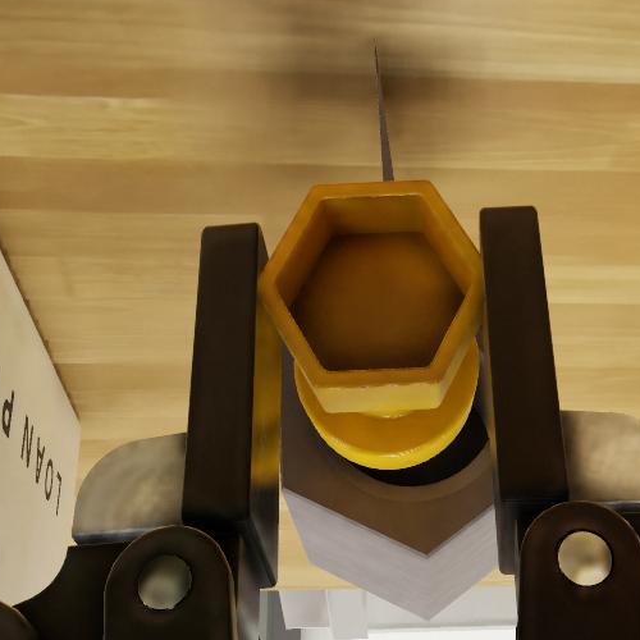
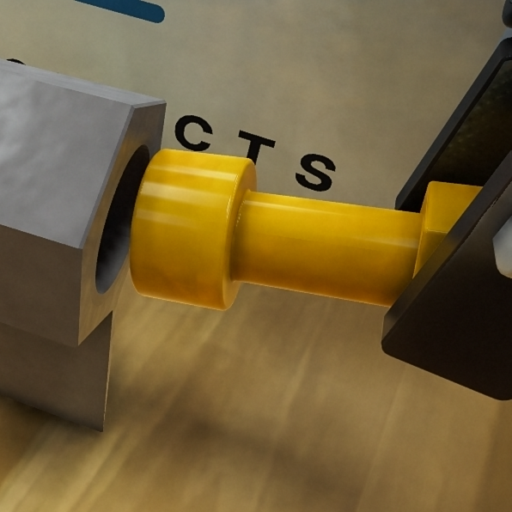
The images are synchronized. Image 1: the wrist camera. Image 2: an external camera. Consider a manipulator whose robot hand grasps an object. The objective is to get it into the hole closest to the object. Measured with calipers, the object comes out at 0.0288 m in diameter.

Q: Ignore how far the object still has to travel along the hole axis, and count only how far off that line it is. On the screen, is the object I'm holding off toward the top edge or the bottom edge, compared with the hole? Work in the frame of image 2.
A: top

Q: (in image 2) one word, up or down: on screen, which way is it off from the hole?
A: up

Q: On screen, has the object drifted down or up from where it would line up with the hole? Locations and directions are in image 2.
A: Up

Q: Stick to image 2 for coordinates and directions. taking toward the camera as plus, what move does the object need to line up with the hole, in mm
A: +4 mm

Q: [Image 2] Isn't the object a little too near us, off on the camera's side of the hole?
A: No

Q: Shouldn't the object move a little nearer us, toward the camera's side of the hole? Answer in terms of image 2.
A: Yes

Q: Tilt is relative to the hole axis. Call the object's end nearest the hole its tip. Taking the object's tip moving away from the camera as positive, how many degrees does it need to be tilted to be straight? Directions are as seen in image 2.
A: -6°

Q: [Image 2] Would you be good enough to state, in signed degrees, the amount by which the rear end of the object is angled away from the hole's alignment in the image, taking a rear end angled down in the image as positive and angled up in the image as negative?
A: -7°

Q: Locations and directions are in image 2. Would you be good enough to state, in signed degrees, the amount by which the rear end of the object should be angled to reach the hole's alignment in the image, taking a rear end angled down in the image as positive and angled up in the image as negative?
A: +7°

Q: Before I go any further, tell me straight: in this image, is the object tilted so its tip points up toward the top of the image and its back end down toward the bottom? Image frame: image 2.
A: No
